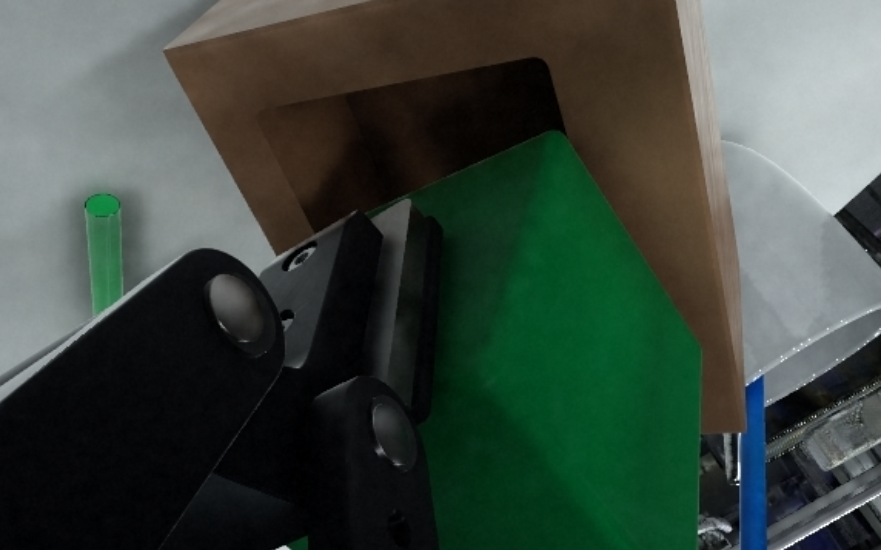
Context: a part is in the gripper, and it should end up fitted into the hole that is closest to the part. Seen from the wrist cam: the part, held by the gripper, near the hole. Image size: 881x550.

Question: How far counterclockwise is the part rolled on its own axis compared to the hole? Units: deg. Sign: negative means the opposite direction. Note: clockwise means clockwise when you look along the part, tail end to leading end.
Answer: +16.6
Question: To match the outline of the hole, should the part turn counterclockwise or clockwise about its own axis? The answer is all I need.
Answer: Clockwise
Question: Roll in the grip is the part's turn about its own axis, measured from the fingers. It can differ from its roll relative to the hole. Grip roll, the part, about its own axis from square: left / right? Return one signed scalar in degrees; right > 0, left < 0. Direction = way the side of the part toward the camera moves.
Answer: -1.0
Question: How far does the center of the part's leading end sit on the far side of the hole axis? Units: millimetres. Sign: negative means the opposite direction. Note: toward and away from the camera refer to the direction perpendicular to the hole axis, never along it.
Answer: +8
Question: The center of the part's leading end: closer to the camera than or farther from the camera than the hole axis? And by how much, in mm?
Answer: 8 mm farther
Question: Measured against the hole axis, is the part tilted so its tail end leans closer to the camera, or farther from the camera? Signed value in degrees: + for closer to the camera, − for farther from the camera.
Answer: -0.3
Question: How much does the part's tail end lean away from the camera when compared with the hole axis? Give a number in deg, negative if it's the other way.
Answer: +0.3
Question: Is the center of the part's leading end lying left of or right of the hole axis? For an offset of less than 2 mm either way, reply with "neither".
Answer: Right
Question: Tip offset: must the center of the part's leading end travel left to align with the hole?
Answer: Yes
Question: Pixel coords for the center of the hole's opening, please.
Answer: x=439, y=215
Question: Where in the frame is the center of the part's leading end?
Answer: x=509, y=287
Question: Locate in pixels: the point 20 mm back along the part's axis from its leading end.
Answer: x=484, y=372
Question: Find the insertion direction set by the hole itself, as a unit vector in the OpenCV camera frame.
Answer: [0.23, -0.62, 0.75]
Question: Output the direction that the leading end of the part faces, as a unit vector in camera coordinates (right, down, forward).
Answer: [0.24, -0.62, 0.75]
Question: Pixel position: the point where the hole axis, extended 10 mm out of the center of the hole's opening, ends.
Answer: x=423, y=252
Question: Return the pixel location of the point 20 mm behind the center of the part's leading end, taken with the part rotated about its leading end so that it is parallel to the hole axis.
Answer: x=485, y=372
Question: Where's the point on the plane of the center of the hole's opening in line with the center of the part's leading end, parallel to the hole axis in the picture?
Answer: x=512, y=275
